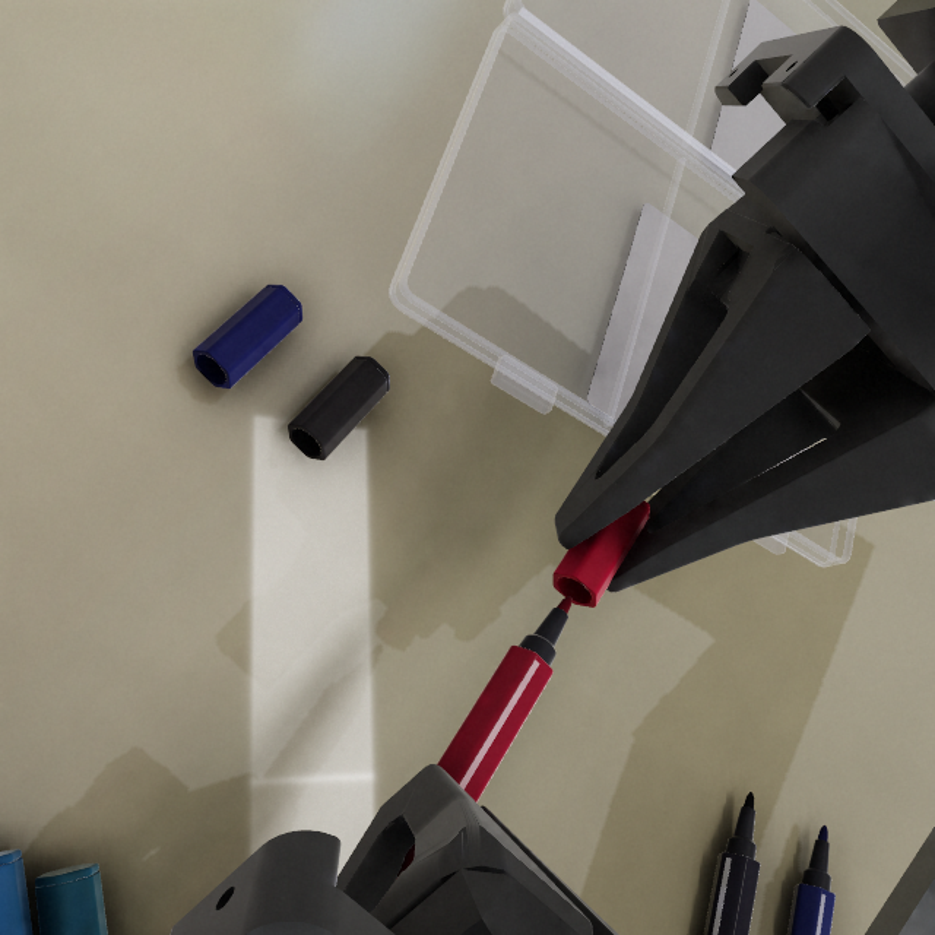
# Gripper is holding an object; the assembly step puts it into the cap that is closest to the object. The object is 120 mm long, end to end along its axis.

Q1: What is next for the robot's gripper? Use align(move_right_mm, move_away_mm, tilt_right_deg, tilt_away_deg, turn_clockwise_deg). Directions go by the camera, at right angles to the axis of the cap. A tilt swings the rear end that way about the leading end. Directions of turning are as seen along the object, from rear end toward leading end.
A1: align(0.0, 1.7, -1, 1, 0)
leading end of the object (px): [570, 596]
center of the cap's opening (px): [574, 590]
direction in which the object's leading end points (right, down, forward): [0.51, -0.69, 0.51]
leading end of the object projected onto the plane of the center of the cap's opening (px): [576, 587]
